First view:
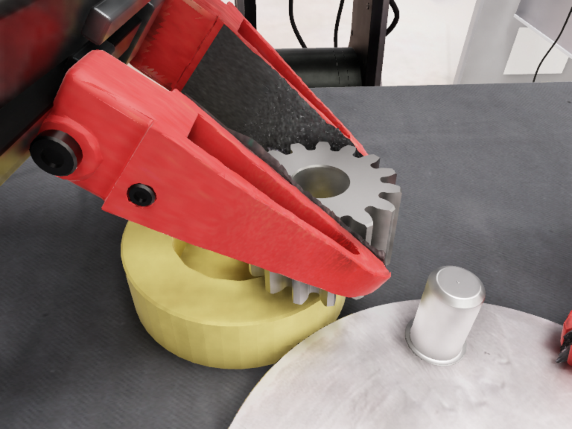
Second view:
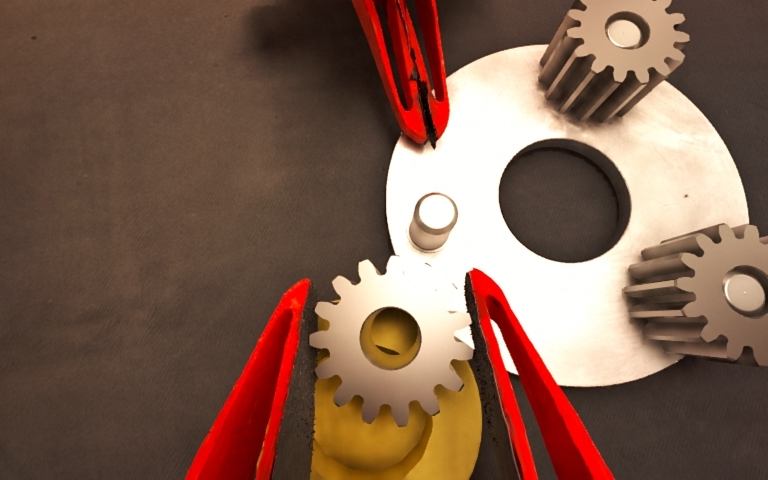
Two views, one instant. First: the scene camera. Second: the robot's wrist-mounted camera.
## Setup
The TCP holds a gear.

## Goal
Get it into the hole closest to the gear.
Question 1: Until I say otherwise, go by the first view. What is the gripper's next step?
Tilt the gear's back end 2 degrees right and 3 degrees closer to the camera, pivoting on its leading end. Move the gear 24.2 mm left and 13.0 mm farther from the camera. Then guide it straight in.
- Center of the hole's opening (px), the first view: (239, 229)
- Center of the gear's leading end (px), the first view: (317, 252)
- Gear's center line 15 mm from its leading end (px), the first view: (318, 212)
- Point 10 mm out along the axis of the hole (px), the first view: (238, 205)
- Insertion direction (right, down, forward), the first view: [-0.03, 0.76, 0.66]
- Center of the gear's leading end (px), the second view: (394, 330)
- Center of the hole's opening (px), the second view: (364, 414)
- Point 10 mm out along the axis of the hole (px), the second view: (361, 423)
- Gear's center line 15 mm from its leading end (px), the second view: (392, 334)
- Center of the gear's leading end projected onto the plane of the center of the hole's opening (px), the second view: (394, 330)
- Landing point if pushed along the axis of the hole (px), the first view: (316, 260)
